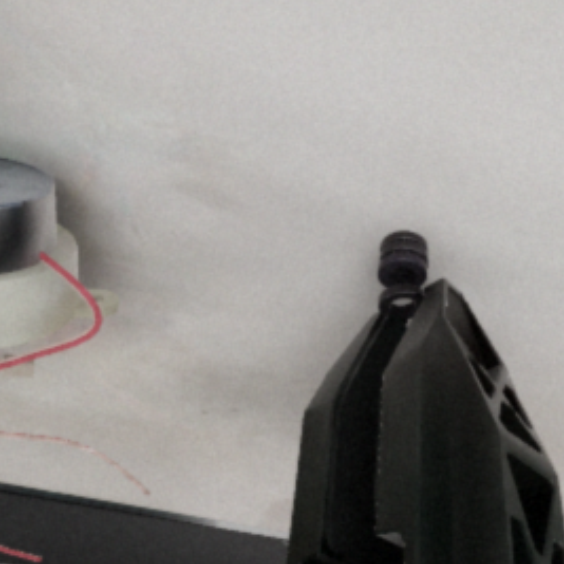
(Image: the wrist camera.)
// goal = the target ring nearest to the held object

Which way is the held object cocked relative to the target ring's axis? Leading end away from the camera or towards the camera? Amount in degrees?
Towards, 4 degrees
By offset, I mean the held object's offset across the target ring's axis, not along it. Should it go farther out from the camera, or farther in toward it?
Farther in toward the camera, 4.5 mm.
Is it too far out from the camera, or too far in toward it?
Too far out from the camera, 4.5 mm.
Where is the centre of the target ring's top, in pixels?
(402, 276)
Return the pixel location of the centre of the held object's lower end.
(401, 297)
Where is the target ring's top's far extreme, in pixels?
(402, 293)
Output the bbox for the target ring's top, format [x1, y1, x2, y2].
[377, 259, 427, 292]
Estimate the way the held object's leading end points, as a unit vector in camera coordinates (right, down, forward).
[-0.08, -0.83, 0.55]
